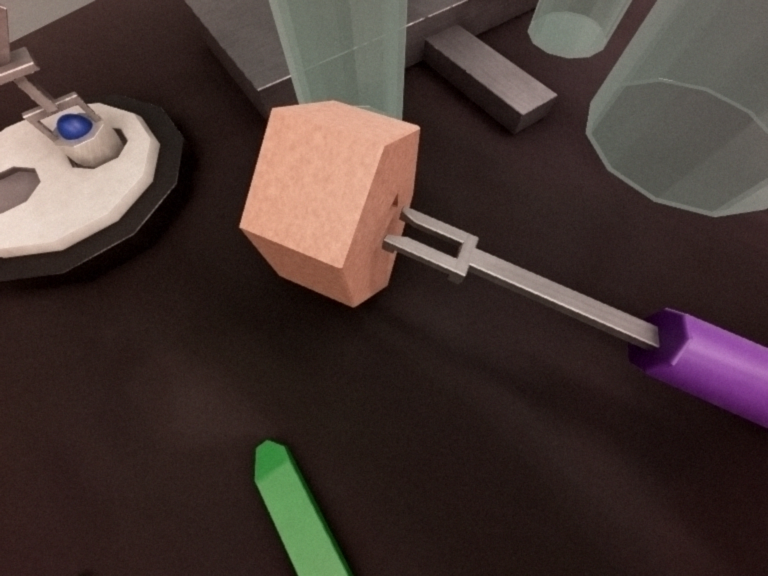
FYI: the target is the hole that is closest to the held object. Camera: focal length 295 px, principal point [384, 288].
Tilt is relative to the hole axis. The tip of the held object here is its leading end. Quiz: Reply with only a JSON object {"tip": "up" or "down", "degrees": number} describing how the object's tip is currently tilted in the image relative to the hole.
{"tip": "up", "degrees": 3.2}
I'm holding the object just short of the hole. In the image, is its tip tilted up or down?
Up
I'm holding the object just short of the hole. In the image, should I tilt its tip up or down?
Down
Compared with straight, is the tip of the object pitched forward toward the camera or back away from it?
The tip is pitched forward toward the camera.
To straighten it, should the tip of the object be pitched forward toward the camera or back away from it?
The tip should be pitched back away from the camera.
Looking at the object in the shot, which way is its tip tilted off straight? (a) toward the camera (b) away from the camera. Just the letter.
a
